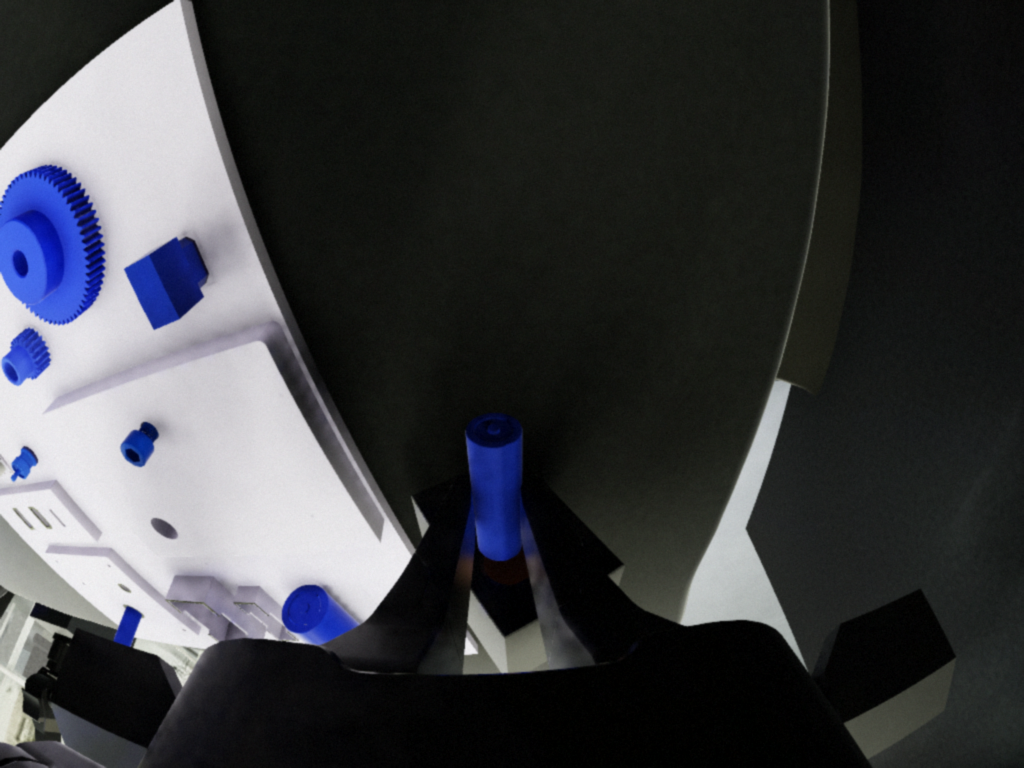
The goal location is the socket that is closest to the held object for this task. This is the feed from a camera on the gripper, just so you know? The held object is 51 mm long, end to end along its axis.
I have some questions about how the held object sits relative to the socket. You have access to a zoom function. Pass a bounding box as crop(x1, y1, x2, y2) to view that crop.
crop(420, 400, 660, 640)
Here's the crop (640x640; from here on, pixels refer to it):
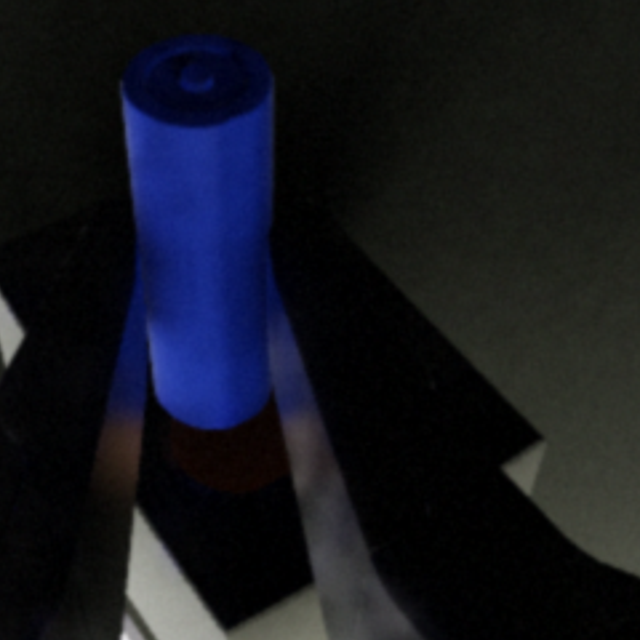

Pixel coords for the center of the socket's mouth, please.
[238, 434]

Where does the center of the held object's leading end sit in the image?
[213, 388]

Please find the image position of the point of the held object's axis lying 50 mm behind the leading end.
[199, 79]

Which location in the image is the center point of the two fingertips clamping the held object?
[189, 223]

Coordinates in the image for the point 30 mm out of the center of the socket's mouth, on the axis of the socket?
[231, 280]

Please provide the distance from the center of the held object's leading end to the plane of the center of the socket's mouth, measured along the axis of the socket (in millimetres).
2.0 mm

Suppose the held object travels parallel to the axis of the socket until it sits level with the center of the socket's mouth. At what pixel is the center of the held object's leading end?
[214, 397]

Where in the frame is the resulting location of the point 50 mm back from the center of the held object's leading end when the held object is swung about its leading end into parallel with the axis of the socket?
[193, 87]

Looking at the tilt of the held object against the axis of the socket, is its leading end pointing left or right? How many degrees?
left, 0.7°

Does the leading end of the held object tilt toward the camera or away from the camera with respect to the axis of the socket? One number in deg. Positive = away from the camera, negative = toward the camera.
-1.2

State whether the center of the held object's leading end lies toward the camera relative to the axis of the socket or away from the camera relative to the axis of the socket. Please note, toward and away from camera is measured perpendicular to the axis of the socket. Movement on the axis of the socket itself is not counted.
away

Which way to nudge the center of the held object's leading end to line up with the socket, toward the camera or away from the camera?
toward

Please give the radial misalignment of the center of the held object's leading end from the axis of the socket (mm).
6.4 mm
